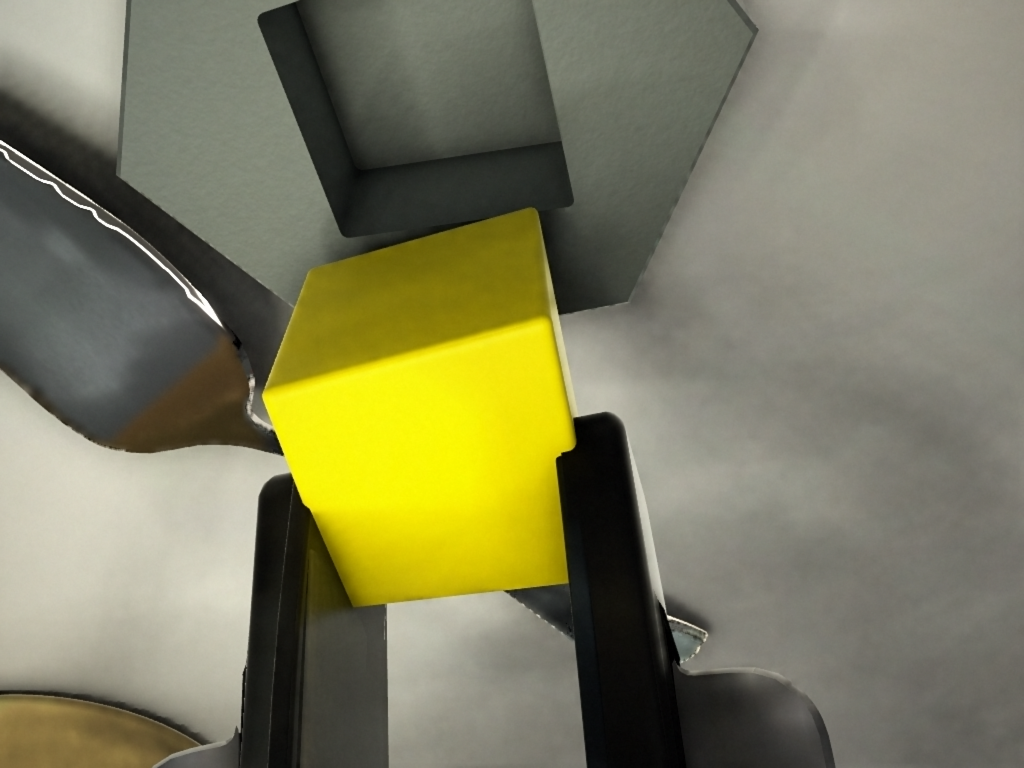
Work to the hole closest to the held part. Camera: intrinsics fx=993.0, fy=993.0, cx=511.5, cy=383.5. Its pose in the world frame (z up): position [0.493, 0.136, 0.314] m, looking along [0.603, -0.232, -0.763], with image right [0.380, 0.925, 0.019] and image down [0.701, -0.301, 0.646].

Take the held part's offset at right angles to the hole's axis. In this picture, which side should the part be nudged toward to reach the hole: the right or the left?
It should be nudged toward the left.

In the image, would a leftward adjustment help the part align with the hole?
Yes

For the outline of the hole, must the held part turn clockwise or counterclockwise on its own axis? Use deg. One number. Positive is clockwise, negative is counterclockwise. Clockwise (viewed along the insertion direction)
-2

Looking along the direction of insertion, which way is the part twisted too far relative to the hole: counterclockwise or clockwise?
clockwise

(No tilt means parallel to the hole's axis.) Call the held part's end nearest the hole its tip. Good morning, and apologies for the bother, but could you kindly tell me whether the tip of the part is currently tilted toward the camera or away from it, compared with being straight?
Away

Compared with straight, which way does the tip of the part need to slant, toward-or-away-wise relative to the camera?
Toward the camera

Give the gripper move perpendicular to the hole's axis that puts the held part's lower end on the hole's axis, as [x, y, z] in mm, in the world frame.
[-25.4, 8.2, 0.0]

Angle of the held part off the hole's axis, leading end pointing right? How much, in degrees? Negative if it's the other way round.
1

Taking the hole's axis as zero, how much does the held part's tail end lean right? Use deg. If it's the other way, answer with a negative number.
-1

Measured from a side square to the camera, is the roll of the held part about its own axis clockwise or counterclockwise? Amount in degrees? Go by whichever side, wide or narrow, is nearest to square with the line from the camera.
17° counterclockwise

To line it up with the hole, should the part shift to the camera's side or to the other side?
the camera's side

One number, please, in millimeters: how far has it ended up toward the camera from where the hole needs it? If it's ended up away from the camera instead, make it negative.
-26.2 mm

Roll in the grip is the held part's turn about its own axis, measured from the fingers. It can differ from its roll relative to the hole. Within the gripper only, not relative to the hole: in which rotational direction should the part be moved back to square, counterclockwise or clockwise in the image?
Counterclockwise

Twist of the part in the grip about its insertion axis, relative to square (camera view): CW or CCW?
CW

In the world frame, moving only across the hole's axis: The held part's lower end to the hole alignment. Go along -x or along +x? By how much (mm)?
25.4 mm -x

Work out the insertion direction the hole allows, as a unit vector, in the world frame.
[0.00, 0.00, -1.00]

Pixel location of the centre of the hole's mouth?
(423, 107)

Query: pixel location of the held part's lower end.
(449, 345)

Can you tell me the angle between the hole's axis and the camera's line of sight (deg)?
25

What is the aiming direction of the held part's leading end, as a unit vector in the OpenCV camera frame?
[-0.02, -0.50, 0.86]

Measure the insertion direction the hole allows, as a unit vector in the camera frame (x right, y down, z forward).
[-0.02, -0.65, 0.76]

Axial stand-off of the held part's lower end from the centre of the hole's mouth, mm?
9.2 mm

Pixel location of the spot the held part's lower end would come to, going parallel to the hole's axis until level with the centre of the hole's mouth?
(451, 302)

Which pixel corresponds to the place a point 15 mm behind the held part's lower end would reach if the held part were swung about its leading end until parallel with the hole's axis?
(445, 429)
